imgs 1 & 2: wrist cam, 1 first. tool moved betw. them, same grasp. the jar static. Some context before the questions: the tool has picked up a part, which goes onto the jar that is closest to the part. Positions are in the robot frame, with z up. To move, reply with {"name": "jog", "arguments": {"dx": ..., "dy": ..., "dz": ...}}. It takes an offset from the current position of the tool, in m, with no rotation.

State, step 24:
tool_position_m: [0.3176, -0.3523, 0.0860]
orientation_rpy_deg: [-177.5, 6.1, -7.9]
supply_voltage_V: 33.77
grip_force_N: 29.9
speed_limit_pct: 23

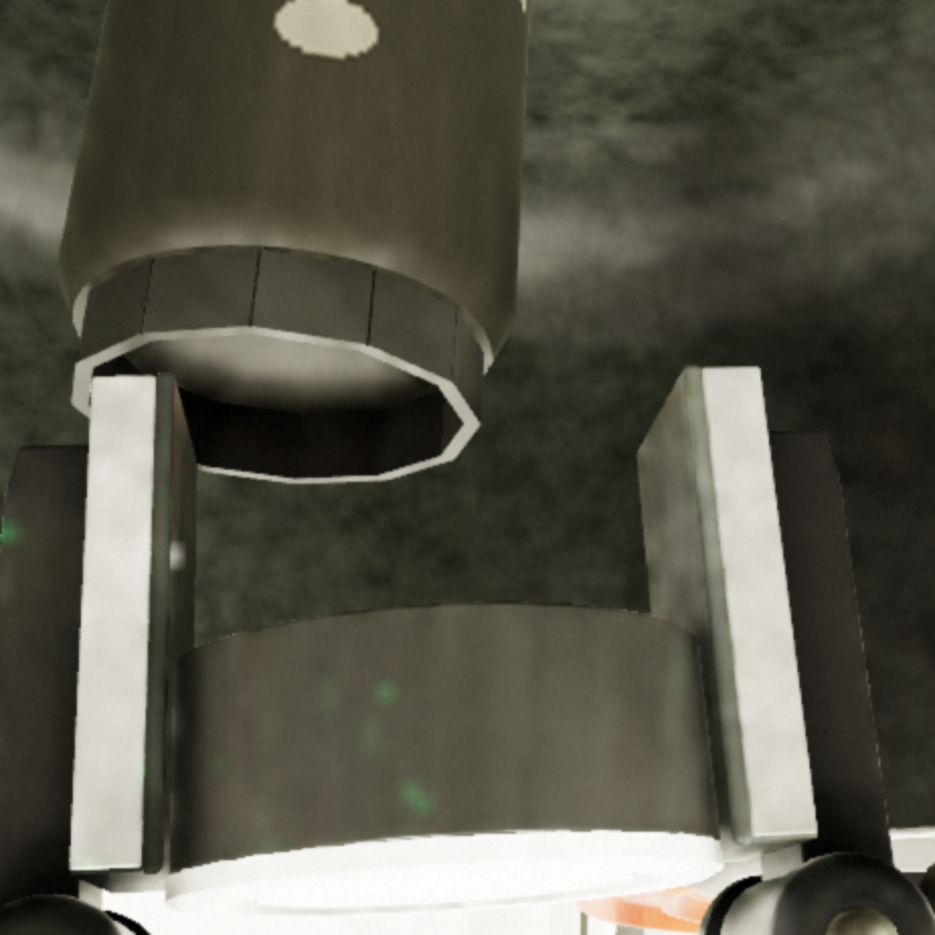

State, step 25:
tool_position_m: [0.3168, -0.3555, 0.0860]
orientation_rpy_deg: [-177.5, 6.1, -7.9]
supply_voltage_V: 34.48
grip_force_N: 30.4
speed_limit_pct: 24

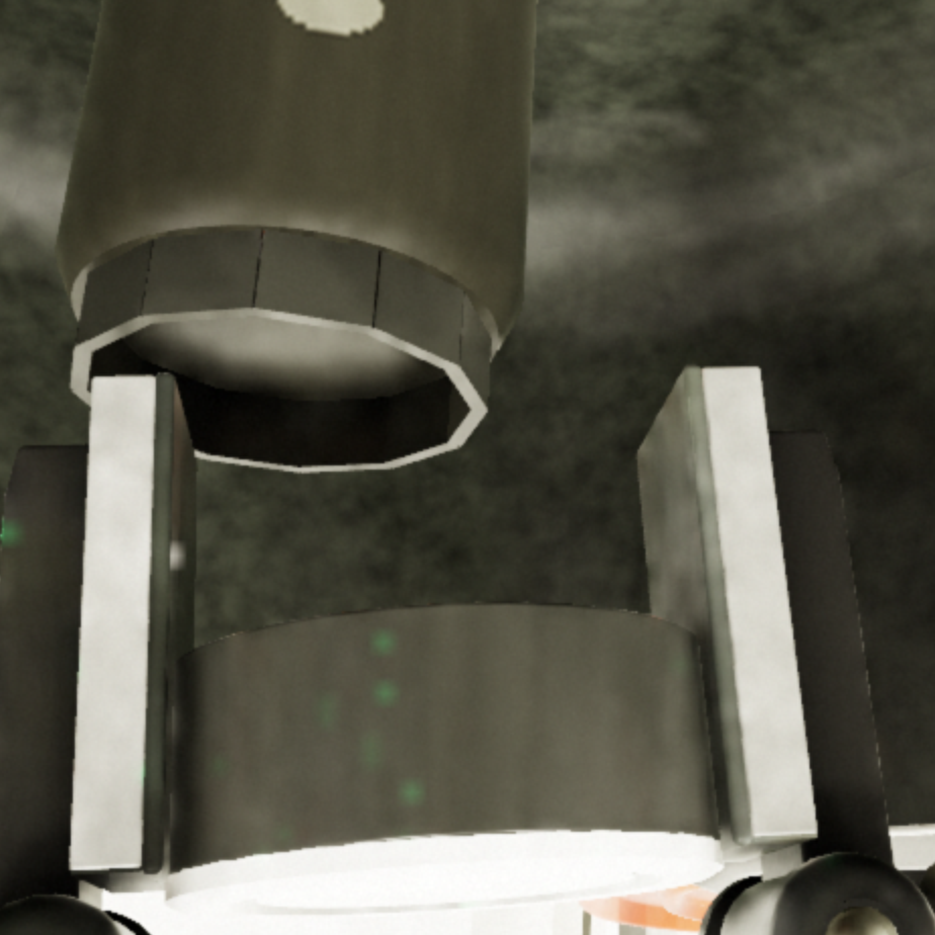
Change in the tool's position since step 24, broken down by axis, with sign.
[-0.0008, -0.0032, 0.0000]
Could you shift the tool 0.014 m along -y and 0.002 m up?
{"name": "jog", "arguments": {"dx": 0.0000, "dy": -0.0140, "dz": 0.0020}}
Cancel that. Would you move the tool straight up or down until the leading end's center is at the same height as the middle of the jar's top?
{"name": "jog", "arguments": {"dx": 0.0000, "dy": 0.0000, "dz": -0.0227}}
